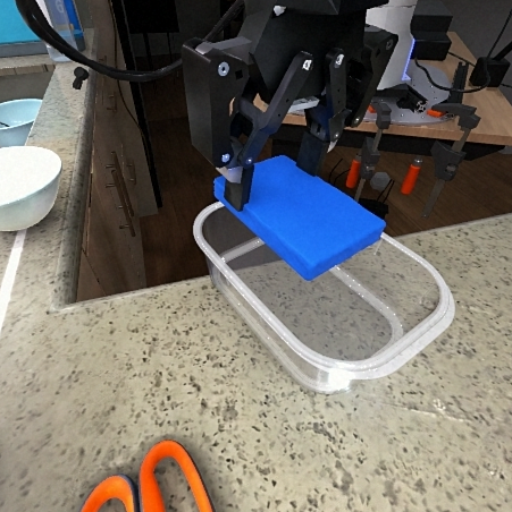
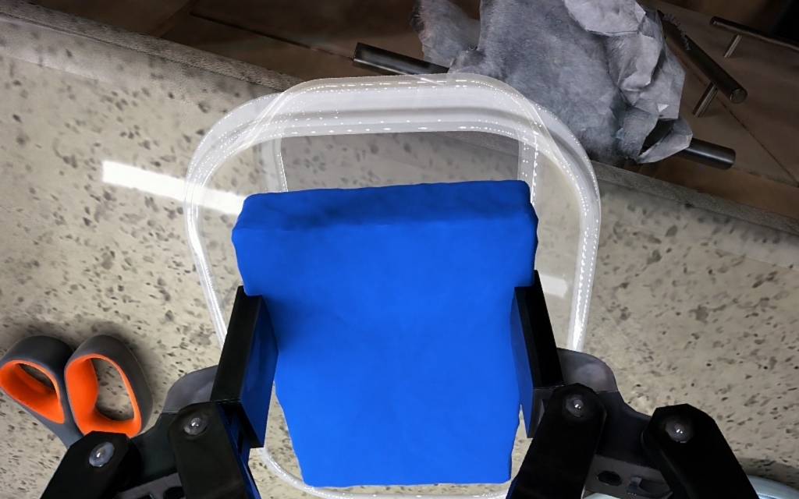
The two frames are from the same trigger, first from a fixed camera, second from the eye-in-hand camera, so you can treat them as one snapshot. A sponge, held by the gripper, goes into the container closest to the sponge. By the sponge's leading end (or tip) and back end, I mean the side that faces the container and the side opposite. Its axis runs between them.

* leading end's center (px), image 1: (291, 216)
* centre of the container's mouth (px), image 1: (308, 249)
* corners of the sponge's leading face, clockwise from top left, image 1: (212, 195), (280, 170), (382, 241), (306, 283)
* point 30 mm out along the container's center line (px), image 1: (315, 218)
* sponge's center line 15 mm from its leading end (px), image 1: (294, 200)
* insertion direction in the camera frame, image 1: [0.02, 0.70, 0.72]
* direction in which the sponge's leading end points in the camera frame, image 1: [-0.02, 0.68, 0.73]
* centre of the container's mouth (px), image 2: (398, 359)
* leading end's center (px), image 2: (398, 338)
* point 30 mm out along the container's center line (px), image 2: (393, 429)
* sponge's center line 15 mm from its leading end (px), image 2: (396, 375)
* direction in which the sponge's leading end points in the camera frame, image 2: [0.03, -0.61, 0.79]
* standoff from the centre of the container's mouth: 15 mm
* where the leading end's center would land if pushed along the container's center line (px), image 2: (401, 306)
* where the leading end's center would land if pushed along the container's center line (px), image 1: (289, 231)

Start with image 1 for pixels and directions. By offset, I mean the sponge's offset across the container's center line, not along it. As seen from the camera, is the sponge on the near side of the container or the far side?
far

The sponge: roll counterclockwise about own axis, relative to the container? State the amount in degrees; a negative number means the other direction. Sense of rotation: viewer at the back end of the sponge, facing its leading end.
0

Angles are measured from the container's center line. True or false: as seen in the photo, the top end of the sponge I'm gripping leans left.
False

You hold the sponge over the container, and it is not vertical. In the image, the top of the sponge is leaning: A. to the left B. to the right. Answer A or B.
B

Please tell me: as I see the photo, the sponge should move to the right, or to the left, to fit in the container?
To the right

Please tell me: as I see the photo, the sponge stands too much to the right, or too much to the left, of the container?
Too much to the left

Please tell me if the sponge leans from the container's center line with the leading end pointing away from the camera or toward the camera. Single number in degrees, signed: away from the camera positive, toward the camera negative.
0
